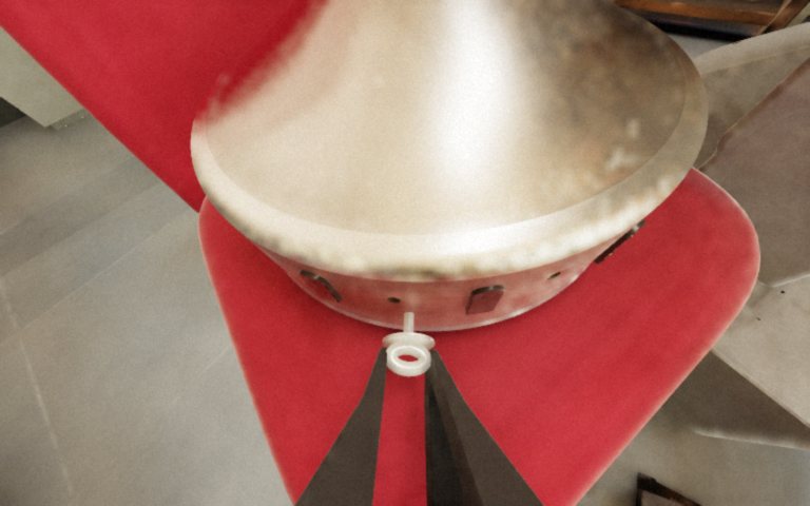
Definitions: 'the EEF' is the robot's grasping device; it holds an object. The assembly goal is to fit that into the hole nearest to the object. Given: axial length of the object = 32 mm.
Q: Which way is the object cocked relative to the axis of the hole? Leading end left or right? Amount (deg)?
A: left, 5°
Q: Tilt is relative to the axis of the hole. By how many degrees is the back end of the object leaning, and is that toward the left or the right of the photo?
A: 5°, toward the right.
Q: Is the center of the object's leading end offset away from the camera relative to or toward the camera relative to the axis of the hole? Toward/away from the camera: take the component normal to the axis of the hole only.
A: away
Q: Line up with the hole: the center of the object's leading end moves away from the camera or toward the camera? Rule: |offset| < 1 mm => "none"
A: toward
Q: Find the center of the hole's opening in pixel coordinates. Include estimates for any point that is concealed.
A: (394, 300)
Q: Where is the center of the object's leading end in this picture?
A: (408, 313)
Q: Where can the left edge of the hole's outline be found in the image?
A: (388, 299)
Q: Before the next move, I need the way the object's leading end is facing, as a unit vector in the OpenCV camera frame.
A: [0.03, -0.79, 0.61]
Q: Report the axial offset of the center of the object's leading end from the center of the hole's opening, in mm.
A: 3.5 mm
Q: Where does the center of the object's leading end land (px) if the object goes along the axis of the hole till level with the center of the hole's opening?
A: (409, 307)
